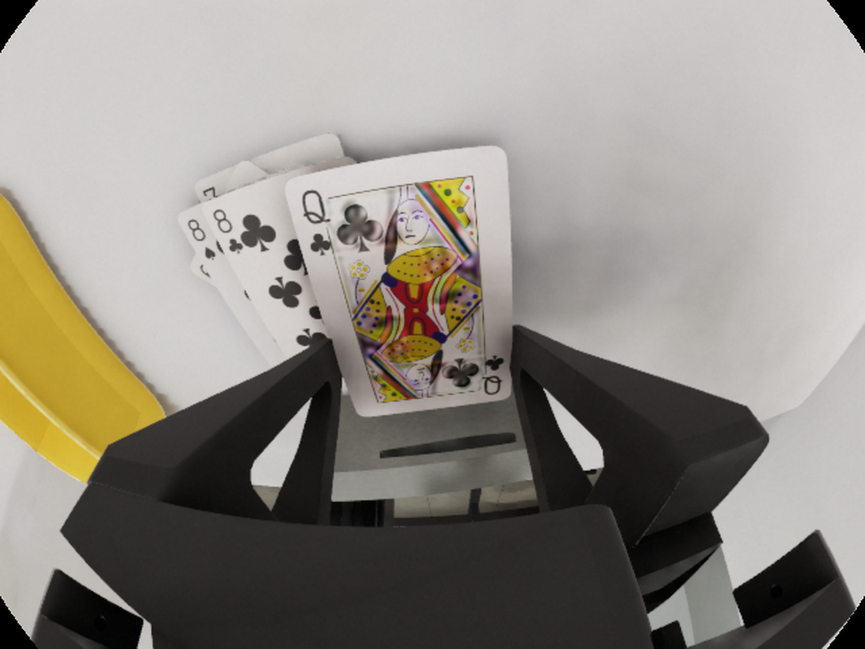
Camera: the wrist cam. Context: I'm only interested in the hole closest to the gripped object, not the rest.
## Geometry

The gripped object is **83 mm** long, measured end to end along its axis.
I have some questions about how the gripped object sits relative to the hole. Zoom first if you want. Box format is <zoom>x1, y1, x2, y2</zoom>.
<zoom>180, 50, 640, 510</zoom>
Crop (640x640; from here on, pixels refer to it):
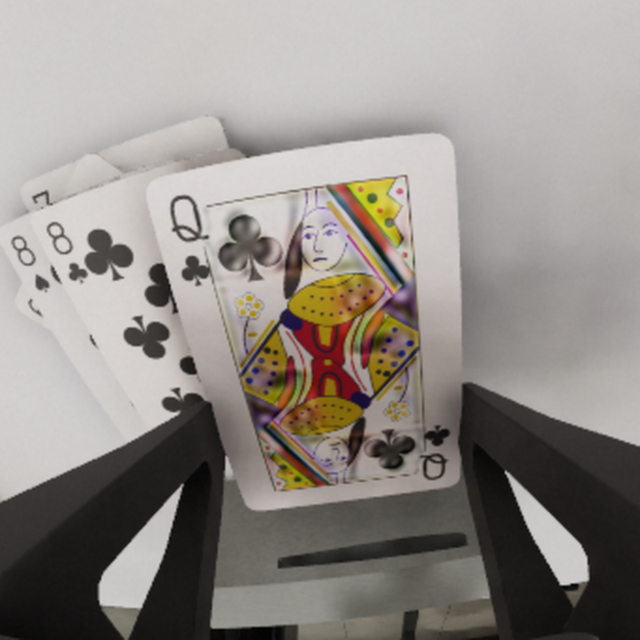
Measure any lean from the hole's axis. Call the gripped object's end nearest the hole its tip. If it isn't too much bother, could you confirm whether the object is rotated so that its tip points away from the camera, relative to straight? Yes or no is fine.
No
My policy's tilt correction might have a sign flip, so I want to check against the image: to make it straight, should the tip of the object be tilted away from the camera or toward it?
The tip should be tilted away from the camera.
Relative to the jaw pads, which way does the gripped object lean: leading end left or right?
right
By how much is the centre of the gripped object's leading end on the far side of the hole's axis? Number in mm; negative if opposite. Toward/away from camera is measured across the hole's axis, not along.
-2.1
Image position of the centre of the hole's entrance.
(370, 550)
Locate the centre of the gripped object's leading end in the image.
(353, 499)
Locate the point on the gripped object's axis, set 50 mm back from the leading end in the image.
(320, 323)
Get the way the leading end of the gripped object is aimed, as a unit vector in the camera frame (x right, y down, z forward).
[0.13, 0.82, 0.56]
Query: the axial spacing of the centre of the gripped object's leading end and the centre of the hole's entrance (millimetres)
34.2 mm
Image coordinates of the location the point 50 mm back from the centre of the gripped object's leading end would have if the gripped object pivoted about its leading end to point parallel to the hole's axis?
(308, 349)
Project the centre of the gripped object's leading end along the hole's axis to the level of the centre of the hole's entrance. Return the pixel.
(370, 557)
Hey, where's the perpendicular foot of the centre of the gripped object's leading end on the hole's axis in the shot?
(353, 492)
